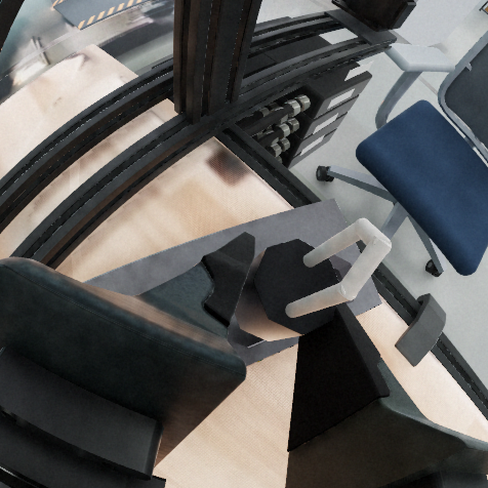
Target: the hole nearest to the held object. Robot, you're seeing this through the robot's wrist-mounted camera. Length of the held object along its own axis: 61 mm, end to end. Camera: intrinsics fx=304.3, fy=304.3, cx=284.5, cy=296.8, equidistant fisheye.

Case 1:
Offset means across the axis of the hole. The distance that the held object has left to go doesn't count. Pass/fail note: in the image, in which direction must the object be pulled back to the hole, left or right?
Left
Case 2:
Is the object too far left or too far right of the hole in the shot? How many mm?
Right, 2 mm
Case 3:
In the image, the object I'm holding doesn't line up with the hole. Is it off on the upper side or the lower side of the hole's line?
upper
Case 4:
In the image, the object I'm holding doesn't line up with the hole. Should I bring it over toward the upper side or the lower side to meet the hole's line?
lower
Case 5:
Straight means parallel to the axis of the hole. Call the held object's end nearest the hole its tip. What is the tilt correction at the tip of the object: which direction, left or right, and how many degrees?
Right, 9°
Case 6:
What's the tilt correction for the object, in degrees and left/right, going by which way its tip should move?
9° right
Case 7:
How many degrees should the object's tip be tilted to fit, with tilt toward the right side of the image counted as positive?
9°
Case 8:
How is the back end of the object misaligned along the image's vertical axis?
Tilted up
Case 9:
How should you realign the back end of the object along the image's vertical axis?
Tilt it down
